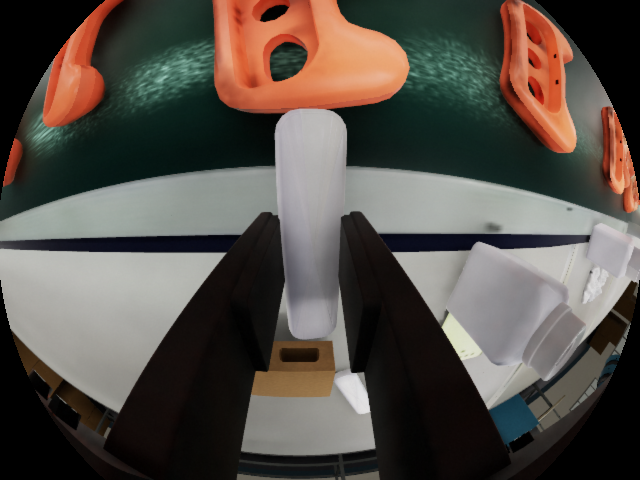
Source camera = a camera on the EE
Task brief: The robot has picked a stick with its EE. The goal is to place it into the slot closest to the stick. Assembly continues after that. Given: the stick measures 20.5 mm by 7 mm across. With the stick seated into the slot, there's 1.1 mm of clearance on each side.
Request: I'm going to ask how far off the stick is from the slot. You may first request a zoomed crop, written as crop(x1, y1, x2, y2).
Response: crop(190, 150, 470, 430)
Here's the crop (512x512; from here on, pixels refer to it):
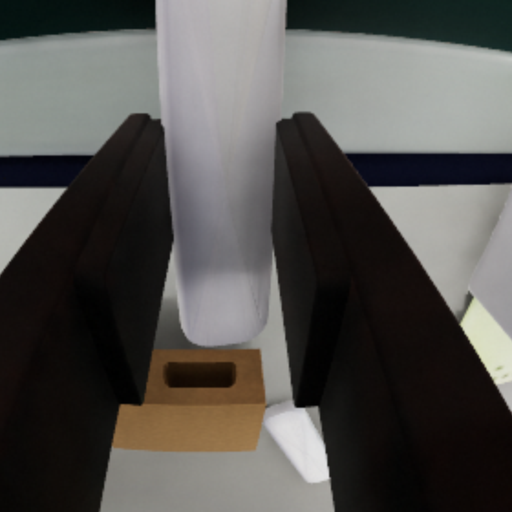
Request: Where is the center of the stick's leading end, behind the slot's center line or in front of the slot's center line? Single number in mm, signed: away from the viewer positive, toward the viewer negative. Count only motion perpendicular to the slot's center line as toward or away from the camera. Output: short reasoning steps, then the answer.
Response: Leading end at [225, 337], slot at [199, 374]
Gap along the axis ≈ 29.3 mm
Pushed straight in, it lands at [224, 387]
Its miss has a component of 13.9 px toward the viewer
Scale that way ≈ 2.83 px/mm
Offset = 13.9 / 2.83 = 4.9 mm
Answer: -4.9
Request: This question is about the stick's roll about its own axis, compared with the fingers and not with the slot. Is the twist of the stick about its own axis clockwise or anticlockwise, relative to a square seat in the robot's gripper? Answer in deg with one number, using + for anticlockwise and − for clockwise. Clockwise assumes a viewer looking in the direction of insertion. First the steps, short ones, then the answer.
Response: Across its leading end, its midline runs from [195, 341] to [254, 334]
Square in the fingers, that would run from [194, 337] to [255, 337]
So it's rolled about 10° anticlockwise
Answer: 10
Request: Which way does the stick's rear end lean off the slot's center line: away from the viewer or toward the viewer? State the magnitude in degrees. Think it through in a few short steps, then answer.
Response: Leading end at [225, 337]
50 mm back along its center line: [222, 149]
If it were straight, that would be at [226, 167]
The difference has a component of 20.5 px away from the viewer
At about 3.21 px/mm, that's 20.5 / 3.21 = 6.4 mm
Its rear end leans asin(6.4 / 50) = 7° that way, so its leading end points toward the viewer
Answer: Away, 7°
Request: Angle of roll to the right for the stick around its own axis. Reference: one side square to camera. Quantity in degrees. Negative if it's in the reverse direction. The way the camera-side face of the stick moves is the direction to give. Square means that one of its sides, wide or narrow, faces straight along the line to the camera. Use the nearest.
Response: 8
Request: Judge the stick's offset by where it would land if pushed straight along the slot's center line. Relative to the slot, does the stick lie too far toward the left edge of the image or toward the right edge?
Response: It lies too far toward the right edge.
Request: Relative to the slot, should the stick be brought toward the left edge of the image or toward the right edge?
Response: It should be brought toward the left edge.
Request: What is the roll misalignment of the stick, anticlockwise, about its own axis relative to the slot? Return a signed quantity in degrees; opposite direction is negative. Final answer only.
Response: 7
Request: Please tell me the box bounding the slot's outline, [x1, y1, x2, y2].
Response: [163, 362, 236, 387]
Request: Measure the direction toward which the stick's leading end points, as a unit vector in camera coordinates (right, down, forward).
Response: [-0.01, 0.90, 0.44]
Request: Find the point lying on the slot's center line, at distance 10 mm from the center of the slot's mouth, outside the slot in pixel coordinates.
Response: [198, 359]
